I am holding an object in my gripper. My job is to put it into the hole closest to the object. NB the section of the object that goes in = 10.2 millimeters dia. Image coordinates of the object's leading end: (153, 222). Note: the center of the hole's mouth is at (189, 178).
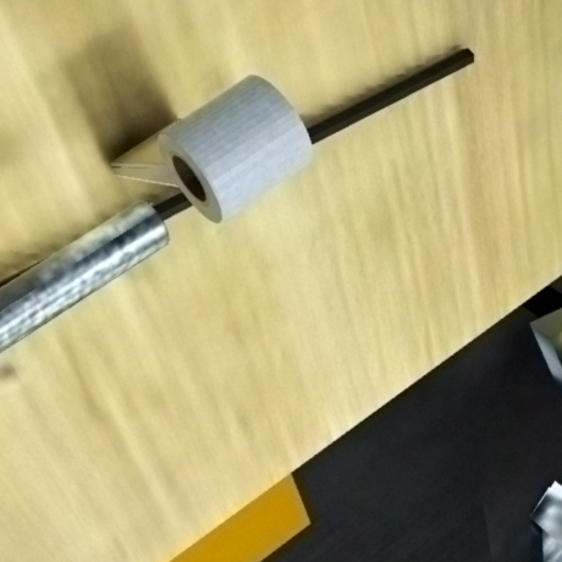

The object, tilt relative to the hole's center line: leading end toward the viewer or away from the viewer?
away
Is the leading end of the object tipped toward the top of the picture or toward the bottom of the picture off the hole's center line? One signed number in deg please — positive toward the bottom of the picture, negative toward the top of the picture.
1
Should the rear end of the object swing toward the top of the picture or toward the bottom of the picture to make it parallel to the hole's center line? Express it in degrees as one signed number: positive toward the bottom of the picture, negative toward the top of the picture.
1
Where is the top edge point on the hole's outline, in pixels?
(173, 155)
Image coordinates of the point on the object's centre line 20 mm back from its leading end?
(70, 274)
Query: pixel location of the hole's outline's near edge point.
(195, 174)
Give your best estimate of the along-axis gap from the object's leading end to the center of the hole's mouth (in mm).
11
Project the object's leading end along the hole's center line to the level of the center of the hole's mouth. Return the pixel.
(198, 192)
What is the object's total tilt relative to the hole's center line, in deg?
8
